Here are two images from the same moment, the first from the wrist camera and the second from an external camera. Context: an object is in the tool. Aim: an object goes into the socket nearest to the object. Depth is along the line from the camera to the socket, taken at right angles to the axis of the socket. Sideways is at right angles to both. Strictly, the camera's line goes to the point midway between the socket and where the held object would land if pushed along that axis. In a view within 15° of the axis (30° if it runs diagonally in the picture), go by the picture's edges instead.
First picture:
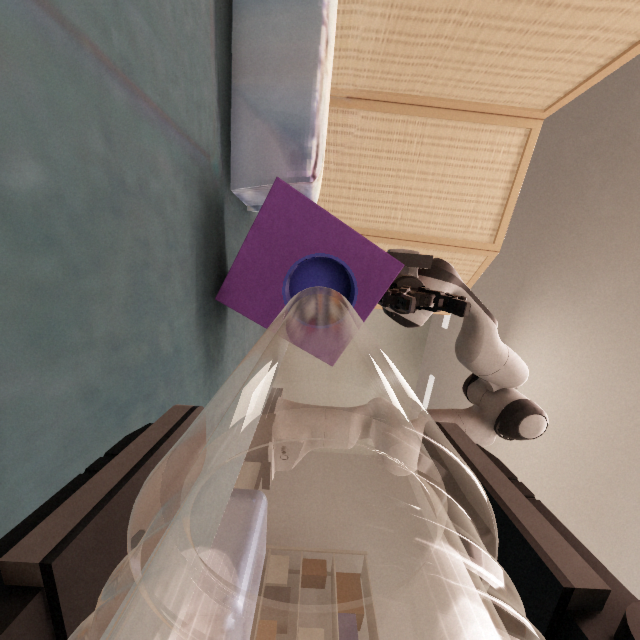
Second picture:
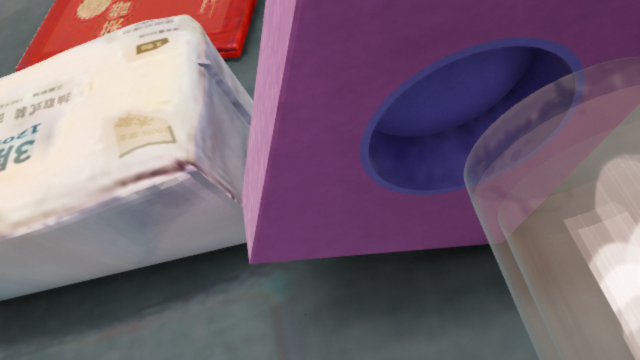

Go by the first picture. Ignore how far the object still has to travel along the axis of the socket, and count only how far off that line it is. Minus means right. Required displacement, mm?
-1.1 mm
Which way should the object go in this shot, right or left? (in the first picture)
It should go right.
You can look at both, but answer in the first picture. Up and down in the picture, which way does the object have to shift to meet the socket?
Up
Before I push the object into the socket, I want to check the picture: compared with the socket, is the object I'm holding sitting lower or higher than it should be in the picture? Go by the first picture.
lower
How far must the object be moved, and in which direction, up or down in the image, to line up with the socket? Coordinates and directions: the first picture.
25.1 mm up
